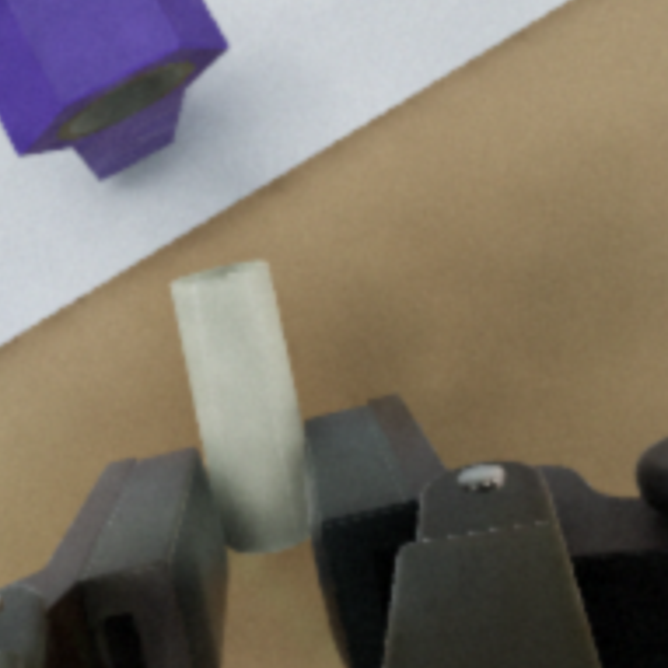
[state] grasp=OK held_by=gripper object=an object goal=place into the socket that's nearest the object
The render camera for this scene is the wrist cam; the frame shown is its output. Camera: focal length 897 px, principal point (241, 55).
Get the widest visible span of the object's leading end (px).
100 px
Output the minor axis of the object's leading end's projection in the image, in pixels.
11 px
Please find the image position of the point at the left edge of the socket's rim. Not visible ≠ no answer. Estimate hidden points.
(69, 132)
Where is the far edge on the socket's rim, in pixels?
(133, 112)
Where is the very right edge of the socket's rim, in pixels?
(184, 71)
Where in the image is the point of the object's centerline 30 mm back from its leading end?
(260, 472)
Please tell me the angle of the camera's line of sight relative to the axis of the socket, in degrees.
78°
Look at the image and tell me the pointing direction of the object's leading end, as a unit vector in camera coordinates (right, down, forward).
[-0.21, -0.97, 0.12]
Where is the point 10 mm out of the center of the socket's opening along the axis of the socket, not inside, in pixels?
(156, 155)
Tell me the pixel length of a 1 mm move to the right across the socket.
6.2
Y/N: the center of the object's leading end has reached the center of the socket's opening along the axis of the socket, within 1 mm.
No
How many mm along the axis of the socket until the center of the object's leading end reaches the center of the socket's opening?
30.8 mm
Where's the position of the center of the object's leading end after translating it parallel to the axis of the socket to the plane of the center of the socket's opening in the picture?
(125, 99)
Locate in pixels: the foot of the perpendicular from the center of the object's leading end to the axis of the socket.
(219, 271)
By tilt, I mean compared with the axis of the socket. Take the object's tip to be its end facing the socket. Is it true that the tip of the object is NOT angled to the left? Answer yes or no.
yes
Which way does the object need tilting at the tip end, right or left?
Left
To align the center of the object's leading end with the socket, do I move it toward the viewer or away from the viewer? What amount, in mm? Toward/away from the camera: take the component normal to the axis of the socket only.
Hard to tell from this view: somewhere between 2.0 mm toward and 10.0 mm away. I'd look again from closer, or from another side.
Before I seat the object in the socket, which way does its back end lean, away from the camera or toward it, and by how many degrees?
Away from the camera, by 6 degrees.
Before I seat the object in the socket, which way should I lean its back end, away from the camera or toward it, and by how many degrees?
Toward the camera, by 6 degrees.
